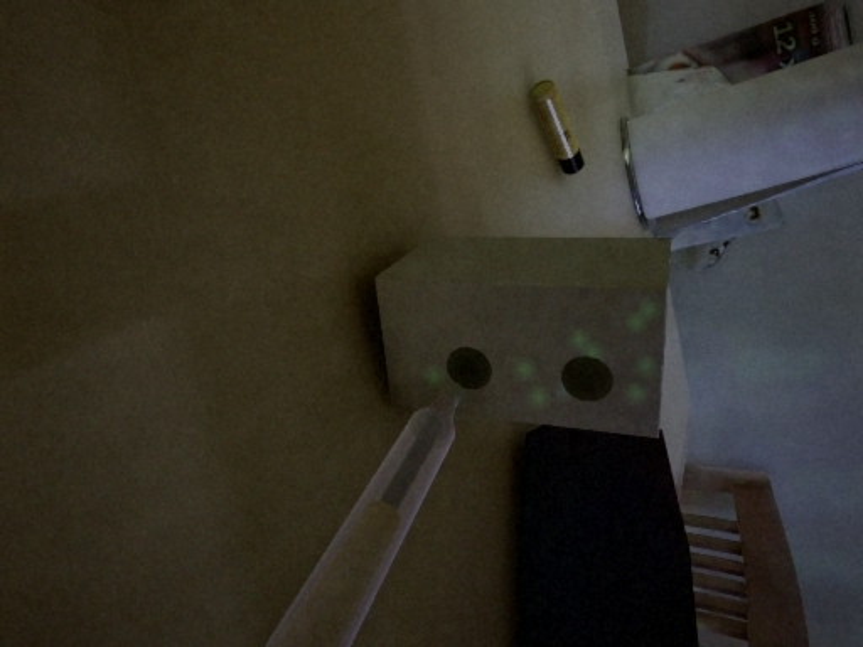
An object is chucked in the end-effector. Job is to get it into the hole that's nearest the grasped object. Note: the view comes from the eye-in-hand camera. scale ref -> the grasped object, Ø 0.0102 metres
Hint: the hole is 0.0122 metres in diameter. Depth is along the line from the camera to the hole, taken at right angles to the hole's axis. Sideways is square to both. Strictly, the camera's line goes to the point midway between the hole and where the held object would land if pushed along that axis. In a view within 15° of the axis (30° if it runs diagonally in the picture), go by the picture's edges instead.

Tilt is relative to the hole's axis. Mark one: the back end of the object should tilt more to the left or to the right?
left

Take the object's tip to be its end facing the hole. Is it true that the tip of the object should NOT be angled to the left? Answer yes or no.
yes

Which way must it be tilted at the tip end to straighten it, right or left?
right
